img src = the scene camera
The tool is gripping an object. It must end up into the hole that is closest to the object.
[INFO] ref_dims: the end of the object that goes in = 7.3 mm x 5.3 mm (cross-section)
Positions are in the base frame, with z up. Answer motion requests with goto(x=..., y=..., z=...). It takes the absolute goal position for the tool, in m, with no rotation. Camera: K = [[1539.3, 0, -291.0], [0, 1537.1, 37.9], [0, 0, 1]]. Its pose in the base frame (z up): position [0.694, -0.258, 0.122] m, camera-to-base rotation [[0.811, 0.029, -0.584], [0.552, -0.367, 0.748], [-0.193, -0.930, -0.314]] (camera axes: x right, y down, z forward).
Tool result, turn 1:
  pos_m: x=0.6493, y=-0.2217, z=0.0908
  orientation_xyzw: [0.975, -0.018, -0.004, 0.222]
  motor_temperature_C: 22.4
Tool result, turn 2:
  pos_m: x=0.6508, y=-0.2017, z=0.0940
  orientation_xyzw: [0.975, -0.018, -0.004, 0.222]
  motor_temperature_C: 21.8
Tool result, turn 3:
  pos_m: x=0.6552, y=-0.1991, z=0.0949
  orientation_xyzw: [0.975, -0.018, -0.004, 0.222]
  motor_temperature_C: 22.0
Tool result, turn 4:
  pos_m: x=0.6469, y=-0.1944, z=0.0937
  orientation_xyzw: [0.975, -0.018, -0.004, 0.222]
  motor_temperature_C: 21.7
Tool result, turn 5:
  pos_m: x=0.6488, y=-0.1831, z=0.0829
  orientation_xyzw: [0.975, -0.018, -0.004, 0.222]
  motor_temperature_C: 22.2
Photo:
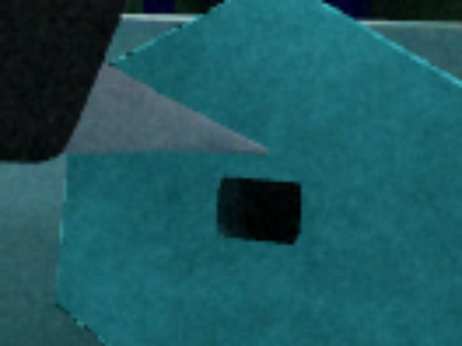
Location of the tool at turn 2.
x=0.6508, y=-0.2017, z=0.0940

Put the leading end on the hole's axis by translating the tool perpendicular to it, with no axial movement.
goto(x=0.6477, y=-0.1856, z=0.0786)
